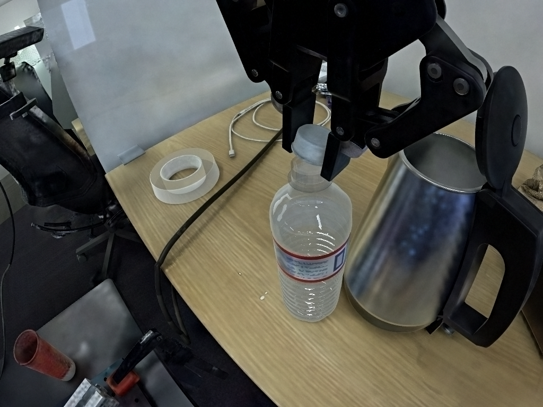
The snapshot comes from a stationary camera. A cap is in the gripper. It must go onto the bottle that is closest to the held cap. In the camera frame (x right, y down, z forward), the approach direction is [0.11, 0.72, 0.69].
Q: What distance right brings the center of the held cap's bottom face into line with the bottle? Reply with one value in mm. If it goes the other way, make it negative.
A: -2.7
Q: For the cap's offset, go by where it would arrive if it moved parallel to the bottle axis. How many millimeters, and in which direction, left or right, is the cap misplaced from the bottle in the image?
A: 2.7 mm, right
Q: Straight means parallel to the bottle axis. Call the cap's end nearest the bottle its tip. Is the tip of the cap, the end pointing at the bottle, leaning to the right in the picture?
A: No
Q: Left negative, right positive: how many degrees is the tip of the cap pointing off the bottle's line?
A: -17°
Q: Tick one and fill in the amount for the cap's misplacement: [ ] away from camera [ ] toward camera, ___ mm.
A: Toward camera, 2.4 mm
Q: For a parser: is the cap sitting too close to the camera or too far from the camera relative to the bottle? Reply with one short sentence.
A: It is too close to the camera.
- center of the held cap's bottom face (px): (314, 151)
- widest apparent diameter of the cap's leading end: 47 px
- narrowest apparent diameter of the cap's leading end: 25 px
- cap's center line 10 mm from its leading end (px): (318, 137)
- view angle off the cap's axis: 58°
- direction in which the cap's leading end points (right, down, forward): [-0.18, 0.68, 0.71]
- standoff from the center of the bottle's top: 10.3 mm
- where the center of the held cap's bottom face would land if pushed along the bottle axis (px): (314, 164)
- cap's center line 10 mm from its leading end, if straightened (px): (313, 137)
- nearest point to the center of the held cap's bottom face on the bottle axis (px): (309, 149)
